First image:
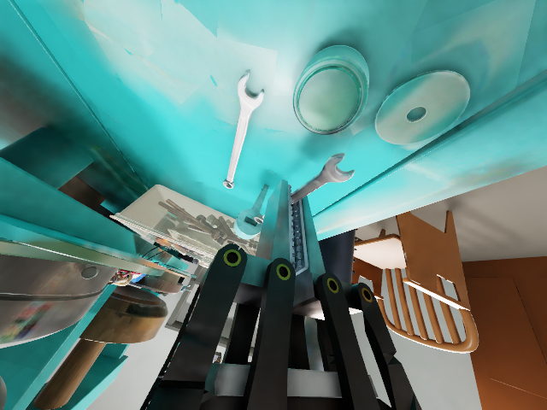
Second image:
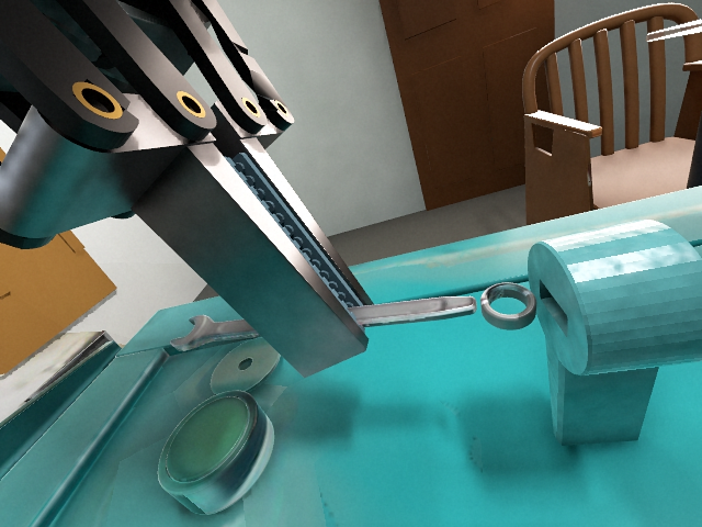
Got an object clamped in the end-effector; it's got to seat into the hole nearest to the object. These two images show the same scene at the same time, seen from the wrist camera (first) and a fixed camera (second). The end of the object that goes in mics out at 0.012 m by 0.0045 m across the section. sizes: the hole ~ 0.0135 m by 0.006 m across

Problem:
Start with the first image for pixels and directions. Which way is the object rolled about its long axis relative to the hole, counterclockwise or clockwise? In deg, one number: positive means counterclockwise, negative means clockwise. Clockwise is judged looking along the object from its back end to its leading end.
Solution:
-11
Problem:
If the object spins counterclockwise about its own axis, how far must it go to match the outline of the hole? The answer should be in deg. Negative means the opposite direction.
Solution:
+11
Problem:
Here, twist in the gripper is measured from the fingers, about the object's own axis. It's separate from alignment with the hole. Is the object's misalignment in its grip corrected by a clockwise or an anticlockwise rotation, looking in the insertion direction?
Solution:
Anticlockwise
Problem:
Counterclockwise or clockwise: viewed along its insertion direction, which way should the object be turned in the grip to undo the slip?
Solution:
It should be turned counterclockwise in the grip.
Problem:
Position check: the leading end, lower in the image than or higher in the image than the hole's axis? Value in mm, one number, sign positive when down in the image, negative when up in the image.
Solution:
-1.4
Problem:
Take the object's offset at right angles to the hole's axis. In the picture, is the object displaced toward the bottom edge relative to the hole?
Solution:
No
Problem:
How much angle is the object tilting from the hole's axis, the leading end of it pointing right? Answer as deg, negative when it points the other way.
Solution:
-4
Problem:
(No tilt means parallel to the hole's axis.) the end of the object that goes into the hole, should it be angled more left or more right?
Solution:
right
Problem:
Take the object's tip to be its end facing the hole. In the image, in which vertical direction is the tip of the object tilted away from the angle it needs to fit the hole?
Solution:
Up
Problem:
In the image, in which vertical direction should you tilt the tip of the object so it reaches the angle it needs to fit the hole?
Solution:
Down
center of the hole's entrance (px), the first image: (250, 221)
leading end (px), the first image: (257, 220)
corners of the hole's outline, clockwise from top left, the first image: (245, 216), (257, 221), (255, 226), (243, 221)
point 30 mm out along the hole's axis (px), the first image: (258, 211)
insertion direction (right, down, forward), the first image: [-0.35, 0.38, 0.86]
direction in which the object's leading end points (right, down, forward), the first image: [-0.41, 0.32, 0.85]
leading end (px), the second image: (535, 302)
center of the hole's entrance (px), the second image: (552, 306)
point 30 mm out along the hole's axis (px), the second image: (415, 329)
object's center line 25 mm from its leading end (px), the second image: (429, 313)
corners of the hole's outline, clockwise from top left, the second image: (539, 277), (567, 316), (567, 338), (540, 298)
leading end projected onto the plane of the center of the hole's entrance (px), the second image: (541, 301)
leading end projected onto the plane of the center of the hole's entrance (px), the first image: (257, 220)
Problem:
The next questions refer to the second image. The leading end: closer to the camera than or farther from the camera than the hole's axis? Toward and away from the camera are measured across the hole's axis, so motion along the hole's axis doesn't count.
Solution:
farther
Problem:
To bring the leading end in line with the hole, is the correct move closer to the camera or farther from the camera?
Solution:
closer
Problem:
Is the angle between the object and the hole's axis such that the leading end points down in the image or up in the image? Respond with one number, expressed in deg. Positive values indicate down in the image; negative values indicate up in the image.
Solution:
+5
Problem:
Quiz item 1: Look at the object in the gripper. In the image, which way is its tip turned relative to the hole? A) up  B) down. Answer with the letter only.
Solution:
B
